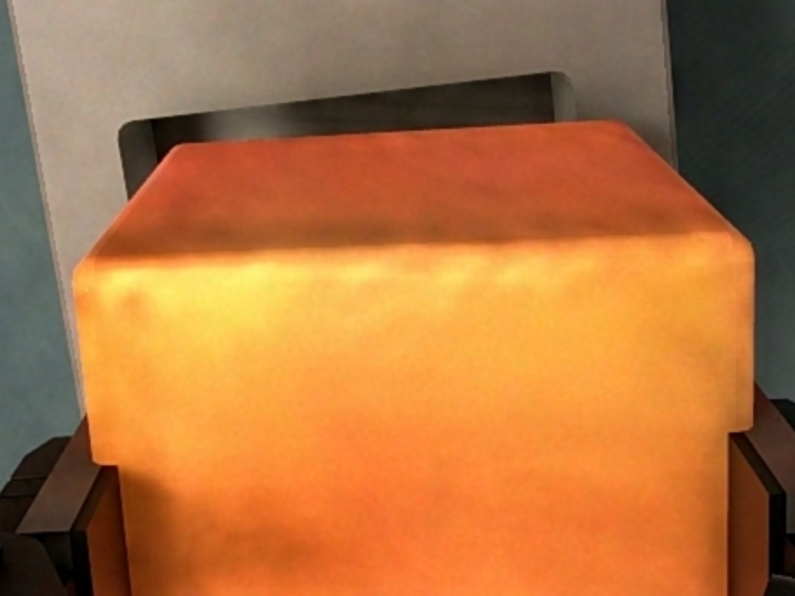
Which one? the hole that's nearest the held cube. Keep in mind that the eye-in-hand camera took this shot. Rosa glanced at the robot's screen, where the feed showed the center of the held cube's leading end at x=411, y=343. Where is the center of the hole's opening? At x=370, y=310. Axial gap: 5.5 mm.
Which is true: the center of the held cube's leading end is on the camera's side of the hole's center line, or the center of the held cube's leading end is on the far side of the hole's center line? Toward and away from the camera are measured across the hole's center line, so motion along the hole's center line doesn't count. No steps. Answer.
Far side
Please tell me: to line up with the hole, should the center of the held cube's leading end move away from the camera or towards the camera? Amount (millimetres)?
Towards, 4 mm
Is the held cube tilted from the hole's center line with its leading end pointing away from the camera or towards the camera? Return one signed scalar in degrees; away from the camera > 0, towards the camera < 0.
-0.6
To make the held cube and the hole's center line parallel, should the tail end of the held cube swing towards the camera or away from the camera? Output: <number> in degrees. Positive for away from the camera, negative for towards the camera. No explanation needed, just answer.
-0.6
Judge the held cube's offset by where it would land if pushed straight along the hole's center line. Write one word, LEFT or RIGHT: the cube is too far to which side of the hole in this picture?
RIGHT
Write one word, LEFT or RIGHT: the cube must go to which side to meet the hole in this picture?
LEFT
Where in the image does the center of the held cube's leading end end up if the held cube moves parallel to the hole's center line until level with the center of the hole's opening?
x=410, y=331
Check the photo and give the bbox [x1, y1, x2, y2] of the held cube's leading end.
[170, 116, 636, 552]
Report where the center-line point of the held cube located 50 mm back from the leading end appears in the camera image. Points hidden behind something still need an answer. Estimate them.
x=421, y=487
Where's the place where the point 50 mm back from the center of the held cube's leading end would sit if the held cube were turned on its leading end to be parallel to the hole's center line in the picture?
x=421, y=483
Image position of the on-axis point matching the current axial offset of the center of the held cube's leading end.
x=370, y=321
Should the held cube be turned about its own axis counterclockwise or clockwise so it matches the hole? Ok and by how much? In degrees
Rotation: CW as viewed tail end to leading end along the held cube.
Counterclockwise, 3.5°
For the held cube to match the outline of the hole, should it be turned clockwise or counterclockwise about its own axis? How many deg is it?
Counterclockwise, 3.5°
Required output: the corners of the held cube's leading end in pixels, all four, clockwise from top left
x=170, y=143, x=629, y=116, x=636, y=529, x=209, y=552
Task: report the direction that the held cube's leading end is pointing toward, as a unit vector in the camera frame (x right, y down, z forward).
[0.00, -0.21, 0.98]
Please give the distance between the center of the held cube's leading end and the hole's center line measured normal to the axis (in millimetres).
7 mm
